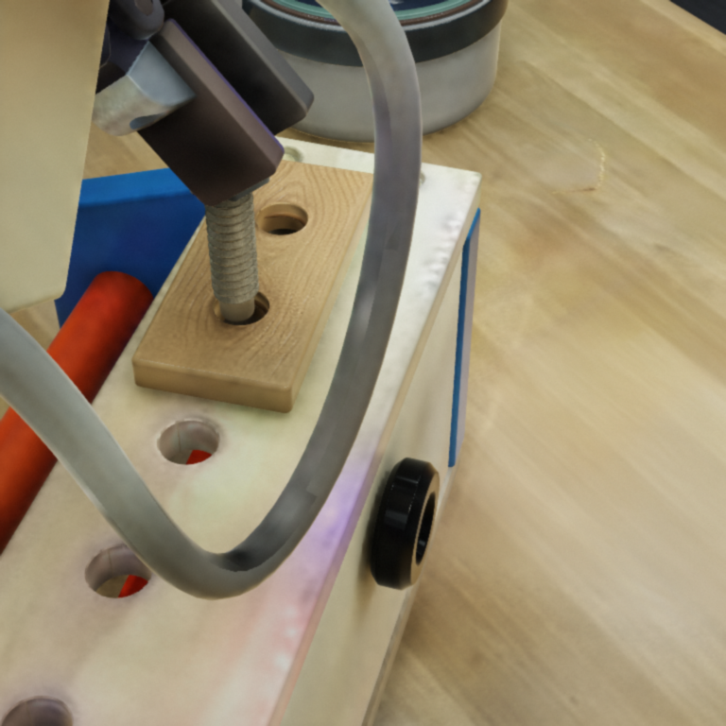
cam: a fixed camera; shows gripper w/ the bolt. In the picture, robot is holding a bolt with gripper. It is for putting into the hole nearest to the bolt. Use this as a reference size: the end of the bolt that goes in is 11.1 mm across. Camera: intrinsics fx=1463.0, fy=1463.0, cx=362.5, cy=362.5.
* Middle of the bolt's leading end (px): [237, 311]
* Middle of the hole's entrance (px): [241, 306]
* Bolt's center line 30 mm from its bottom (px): [229, 216]
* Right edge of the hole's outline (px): [268, 304]
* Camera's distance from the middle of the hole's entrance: 36.6 cm
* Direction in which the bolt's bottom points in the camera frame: [0.00, 0.71, 0.70]
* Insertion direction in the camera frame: [-0.01, 0.72, 0.69]
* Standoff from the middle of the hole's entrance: 1.9 mm
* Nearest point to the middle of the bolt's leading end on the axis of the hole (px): [240, 300]
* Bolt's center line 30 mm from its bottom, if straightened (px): [230, 215]
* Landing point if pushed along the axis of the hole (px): [237, 317]
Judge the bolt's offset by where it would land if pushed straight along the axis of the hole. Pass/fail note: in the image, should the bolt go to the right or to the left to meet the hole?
To the right
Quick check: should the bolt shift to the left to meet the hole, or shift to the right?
It should shift to the right.
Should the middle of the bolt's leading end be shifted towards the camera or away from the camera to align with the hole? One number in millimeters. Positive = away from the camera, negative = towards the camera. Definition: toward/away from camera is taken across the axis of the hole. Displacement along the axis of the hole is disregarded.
+4.0
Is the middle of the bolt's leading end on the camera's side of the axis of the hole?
Yes
